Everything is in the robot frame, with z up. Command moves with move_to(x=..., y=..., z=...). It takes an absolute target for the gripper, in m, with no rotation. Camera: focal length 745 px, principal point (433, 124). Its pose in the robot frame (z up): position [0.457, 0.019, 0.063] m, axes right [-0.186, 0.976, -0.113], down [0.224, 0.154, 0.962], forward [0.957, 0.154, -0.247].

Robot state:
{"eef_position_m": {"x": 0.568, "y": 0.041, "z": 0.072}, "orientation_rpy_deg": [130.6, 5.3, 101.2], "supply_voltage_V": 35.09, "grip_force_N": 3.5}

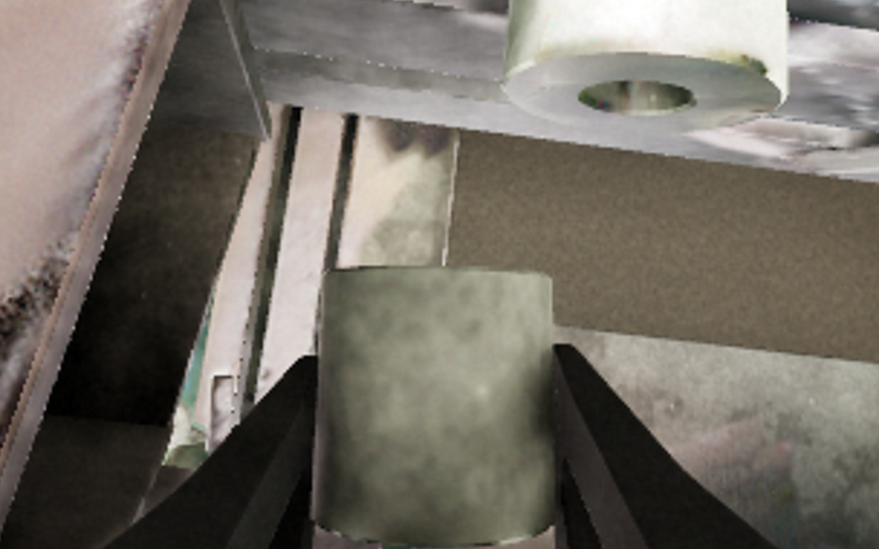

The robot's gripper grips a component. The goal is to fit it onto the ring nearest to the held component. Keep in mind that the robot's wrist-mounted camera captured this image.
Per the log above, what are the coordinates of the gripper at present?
{"x": 0.568, "y": 0.041, "z": 0.072}
